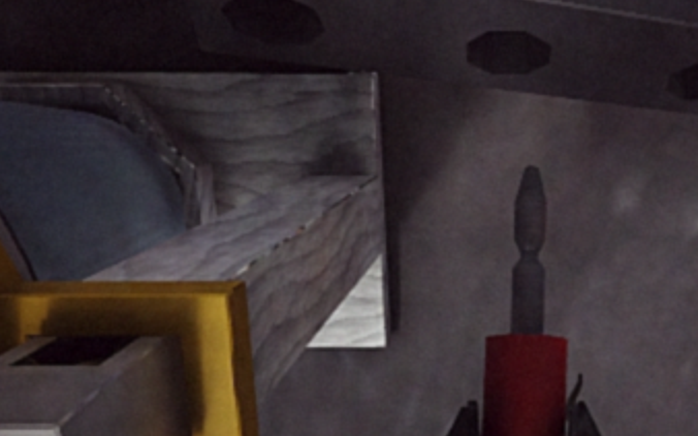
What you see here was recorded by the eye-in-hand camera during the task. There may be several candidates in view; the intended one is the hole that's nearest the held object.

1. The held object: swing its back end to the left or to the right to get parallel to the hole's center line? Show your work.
Leading end at (531, 167)
30 mm back along its center line: (527, 326)
If it were straight, that would be at (532, 326)
The difference has a component of 5.3 px to the left
At about 5.67 px/mm, that's 5.3 / 5.67 = 0.9 mm
Its back end leans asin(0.9 / 30) = 2° that way, so its leading end points to the right
Final answer: right

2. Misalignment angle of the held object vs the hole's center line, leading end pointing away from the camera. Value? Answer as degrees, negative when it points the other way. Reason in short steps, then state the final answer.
If it were straight, the held object would be seen about 68° from end-on
It's seen about 69° from end-on
Its back end leans 69 - 68 = 1° further from the camera, so its leading end points nearer to the camera
Final answer: -1

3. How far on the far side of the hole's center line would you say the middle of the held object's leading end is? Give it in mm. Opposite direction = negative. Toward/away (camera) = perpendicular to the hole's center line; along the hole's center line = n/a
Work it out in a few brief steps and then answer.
Leading end at (531, 167), hole at (508, 53)
Gap along the axis ≈ 17.7 mm
Pushed straight in, it lands at (531, 81)
Its miss has a component of 27.5 px further from the camera
Scale that way ≈ 2.66 px/mm
Offset = 27.5 / 2.66 = 10.3 mm
Final answer: +10.3
